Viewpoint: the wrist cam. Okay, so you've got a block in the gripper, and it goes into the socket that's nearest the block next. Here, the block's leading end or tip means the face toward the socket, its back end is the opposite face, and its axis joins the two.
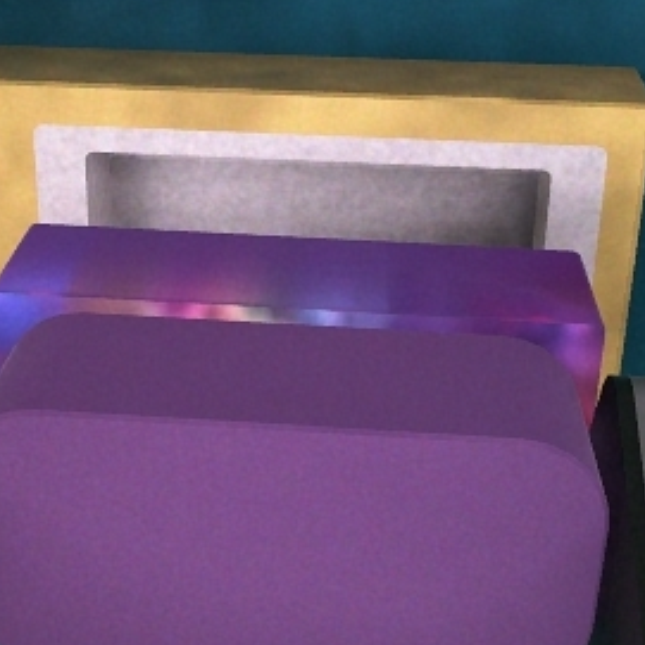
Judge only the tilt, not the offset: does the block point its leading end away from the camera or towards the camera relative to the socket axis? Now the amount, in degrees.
0 degrees

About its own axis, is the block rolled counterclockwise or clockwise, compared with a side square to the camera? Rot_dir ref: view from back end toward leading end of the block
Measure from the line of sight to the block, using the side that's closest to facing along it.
counterclockwise

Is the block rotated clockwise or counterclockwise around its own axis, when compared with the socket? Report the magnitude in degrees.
1 degree clockwise

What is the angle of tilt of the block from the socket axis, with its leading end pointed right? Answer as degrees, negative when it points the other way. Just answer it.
-1

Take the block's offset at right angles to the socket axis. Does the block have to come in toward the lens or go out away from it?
out

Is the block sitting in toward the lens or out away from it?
in
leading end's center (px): x=297, y=362
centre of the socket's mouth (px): x=312, y=271
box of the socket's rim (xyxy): [84, 151, 552, 386]
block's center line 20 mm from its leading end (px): x=285, y=450
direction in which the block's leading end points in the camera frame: [0.07, -0.42, 0.91]
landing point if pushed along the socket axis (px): x=316, y=253
